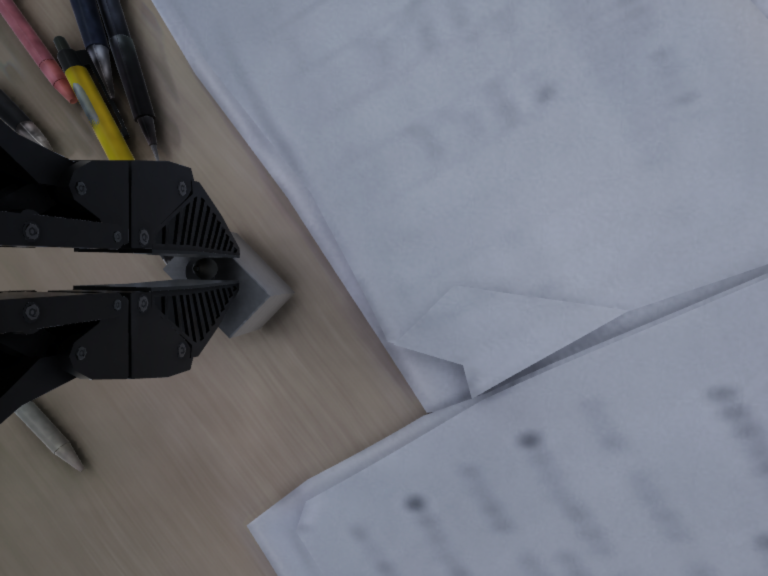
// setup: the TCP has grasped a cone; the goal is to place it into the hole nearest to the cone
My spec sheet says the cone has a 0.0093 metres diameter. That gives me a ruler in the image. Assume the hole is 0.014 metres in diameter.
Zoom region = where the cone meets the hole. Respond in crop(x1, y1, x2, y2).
crop(140, 200, 250, 310)
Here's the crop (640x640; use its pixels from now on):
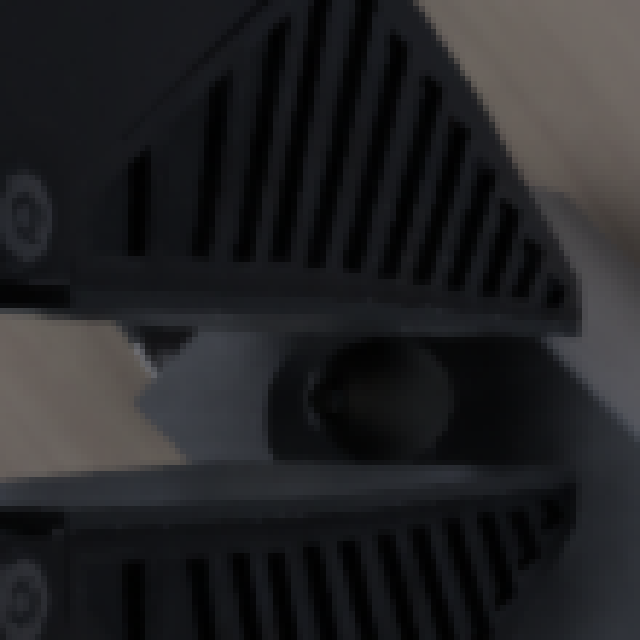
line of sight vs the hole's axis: 27.5°
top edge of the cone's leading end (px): [387, 336]
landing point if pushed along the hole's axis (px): [398, 399]
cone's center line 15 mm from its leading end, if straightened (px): [282, 396]
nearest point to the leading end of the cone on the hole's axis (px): [341, 419]
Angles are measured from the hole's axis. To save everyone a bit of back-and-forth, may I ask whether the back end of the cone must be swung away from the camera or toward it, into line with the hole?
Away
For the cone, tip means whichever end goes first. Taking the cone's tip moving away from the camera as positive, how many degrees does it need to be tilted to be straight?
-16.1°
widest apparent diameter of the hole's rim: 187 px
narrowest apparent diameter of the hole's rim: 176 px
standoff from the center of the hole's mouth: 1.7 mm
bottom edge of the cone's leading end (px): [387, 461]
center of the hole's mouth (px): [352, 419]
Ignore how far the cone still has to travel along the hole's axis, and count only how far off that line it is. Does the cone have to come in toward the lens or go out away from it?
out
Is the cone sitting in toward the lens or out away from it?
in
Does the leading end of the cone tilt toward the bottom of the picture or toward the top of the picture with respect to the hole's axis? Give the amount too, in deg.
0.6° up
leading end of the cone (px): [387, 399]
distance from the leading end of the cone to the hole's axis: 3.9 mm
